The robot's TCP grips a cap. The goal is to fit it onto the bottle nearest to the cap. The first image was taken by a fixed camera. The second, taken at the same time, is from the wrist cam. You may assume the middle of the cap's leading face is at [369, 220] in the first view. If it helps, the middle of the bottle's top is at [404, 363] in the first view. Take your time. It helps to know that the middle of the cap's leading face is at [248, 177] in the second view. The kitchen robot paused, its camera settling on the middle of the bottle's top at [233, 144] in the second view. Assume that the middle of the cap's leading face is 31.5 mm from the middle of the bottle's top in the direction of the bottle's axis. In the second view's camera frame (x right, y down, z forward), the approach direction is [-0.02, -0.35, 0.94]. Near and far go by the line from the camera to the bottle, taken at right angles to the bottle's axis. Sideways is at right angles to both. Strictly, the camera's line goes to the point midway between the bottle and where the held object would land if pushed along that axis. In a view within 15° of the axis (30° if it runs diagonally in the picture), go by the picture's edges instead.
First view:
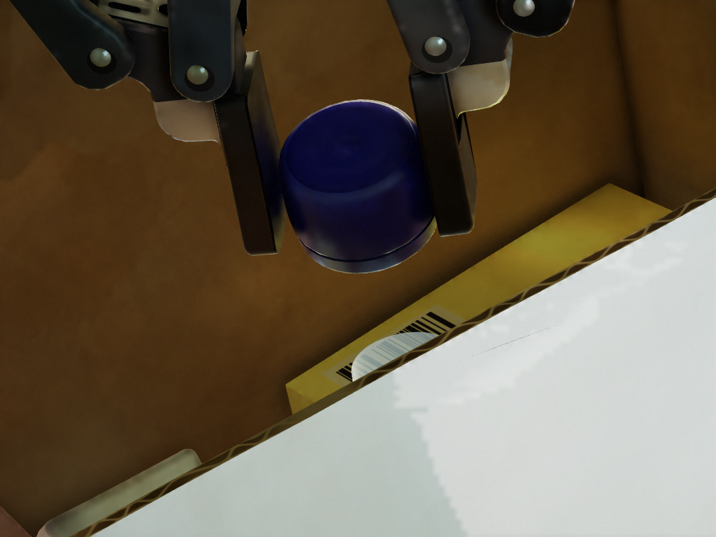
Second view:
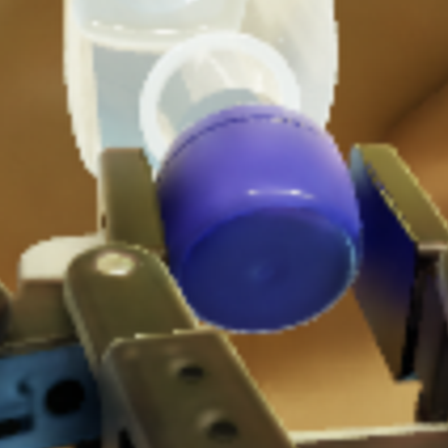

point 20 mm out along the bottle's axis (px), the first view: [388, 284]
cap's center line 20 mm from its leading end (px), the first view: [349, 153]
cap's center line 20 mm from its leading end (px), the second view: [265, 262]
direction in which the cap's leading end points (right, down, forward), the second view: [-0.01, -0.58, 0.82]
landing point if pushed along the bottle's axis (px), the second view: [221, 108]
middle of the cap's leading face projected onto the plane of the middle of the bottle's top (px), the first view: [395, 344]
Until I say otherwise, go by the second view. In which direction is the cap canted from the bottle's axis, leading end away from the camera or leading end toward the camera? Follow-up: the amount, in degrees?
toward, 14 degrees
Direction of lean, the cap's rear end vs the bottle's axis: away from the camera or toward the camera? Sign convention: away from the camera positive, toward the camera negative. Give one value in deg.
14
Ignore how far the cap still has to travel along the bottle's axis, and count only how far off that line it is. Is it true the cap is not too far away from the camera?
Yes
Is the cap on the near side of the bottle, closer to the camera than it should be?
Yes
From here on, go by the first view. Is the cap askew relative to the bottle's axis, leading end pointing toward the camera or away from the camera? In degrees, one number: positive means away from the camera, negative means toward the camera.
15
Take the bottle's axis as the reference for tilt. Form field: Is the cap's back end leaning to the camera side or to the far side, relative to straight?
The back end leans 15° to the camera side.
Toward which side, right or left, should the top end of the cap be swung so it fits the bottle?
right
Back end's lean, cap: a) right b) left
b
